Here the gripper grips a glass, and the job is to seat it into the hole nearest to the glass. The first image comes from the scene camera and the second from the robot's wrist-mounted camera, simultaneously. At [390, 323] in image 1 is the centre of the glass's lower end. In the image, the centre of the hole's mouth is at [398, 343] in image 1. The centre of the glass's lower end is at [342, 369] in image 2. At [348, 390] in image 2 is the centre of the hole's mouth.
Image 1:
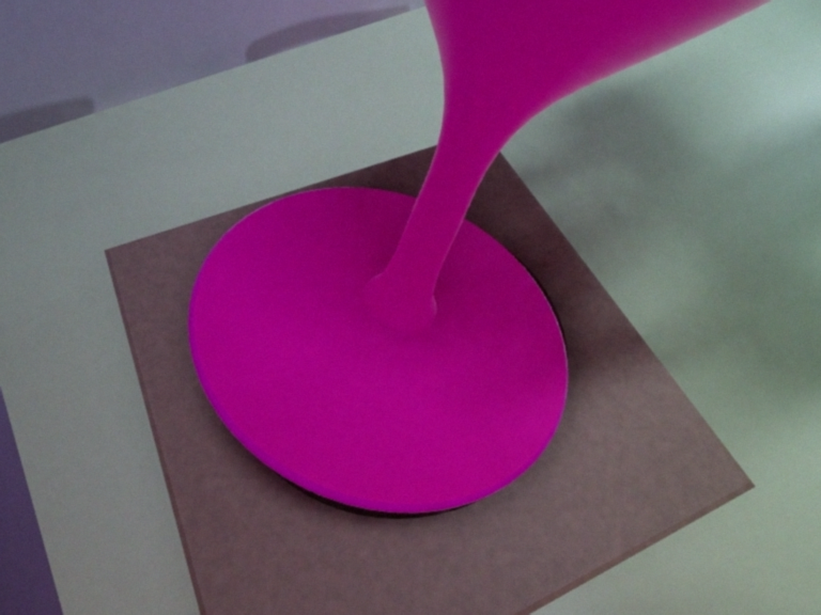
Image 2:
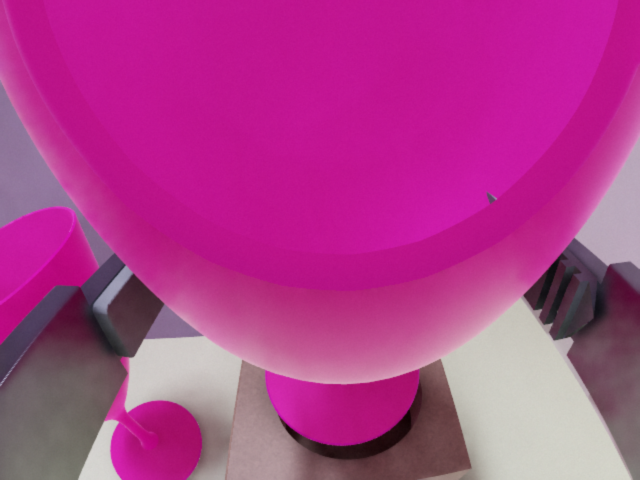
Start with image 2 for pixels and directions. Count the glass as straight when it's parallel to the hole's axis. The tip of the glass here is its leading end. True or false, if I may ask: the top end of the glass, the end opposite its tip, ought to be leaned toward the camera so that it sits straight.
False

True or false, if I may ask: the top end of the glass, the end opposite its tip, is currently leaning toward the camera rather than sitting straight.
True

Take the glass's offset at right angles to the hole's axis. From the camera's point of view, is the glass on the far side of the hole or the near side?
The far side

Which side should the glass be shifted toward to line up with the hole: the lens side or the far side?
the lens side

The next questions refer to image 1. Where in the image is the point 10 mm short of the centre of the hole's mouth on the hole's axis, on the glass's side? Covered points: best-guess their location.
[399, 320]

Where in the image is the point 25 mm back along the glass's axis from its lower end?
[427, 238]

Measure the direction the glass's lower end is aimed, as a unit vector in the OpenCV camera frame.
[-0.27, 0.59, 0.76]

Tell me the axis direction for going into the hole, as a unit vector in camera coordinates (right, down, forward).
[-0.03, 0.52, 0.85]

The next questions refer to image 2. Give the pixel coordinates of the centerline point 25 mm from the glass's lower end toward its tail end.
[342, 352]

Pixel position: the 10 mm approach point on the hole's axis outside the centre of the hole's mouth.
[348, 381]

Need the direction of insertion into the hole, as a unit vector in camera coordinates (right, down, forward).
[0.06, 0.82, 0.56]

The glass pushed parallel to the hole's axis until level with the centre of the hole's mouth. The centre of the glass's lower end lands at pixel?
[342, 385]

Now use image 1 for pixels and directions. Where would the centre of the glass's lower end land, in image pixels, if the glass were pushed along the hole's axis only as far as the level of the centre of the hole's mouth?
[390, 359]

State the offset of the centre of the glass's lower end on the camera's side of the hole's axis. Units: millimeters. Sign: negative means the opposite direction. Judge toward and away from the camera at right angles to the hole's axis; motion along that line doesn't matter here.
4.2

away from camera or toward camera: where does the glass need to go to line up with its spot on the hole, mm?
away from camera, 4.2 mm
